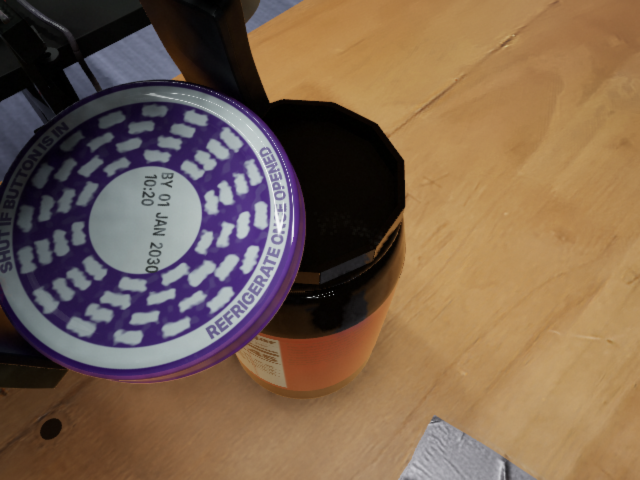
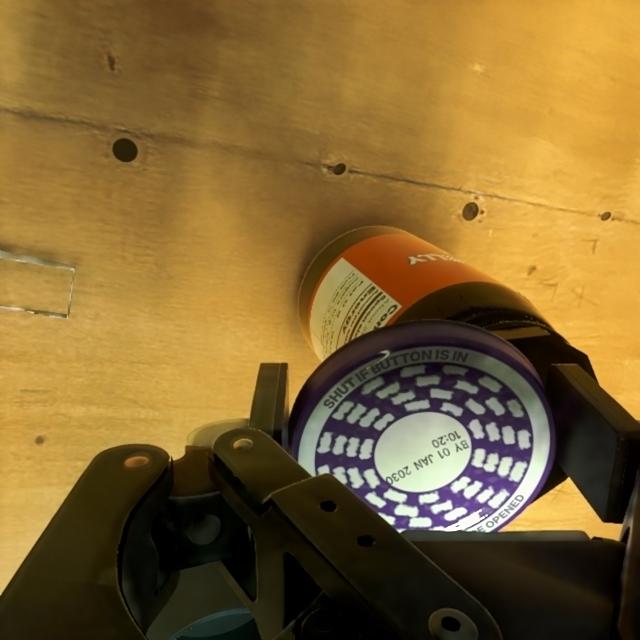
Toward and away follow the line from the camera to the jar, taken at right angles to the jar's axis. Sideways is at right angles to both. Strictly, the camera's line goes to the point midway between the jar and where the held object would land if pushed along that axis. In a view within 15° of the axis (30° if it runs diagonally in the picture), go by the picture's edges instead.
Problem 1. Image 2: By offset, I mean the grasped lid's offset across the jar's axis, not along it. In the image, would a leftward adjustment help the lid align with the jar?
No
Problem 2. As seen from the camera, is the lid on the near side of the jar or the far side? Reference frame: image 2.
near
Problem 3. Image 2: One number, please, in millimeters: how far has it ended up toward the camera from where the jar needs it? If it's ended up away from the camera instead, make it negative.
+34.5 mm
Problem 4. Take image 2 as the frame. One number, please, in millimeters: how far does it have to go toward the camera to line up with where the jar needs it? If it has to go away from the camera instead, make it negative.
-34.5 mm
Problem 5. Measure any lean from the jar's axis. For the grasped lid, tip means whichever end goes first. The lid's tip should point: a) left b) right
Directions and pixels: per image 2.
a
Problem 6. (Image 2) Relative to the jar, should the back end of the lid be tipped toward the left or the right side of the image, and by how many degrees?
Toward the right side, 13.5 degrees
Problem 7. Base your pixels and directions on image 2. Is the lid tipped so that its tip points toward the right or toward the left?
Its tip points toward the right.
